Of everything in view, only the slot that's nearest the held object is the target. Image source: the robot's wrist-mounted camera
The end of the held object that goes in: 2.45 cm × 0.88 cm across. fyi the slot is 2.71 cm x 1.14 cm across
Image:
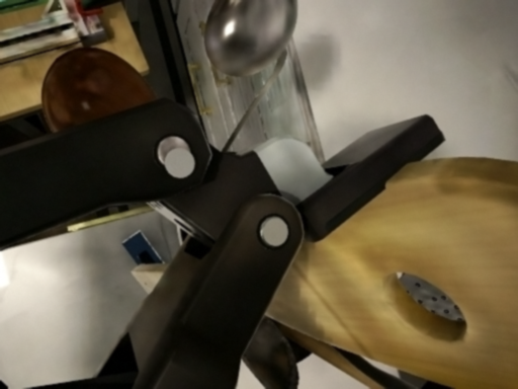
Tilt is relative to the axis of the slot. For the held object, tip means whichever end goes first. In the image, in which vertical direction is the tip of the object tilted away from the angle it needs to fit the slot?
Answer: Down
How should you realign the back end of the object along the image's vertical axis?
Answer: Tilt it down
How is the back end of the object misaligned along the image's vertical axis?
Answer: Tilted up
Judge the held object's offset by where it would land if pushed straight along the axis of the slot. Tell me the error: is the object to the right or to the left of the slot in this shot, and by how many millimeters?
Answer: To the left, 5.4 millimeters
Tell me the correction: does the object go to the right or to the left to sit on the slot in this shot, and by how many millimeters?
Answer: To the right, 5.4 millimeters
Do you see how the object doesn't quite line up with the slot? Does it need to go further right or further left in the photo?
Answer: It needs to go further right.
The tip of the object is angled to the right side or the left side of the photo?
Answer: It is angled to the left side.
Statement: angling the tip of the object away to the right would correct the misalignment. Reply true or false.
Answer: true
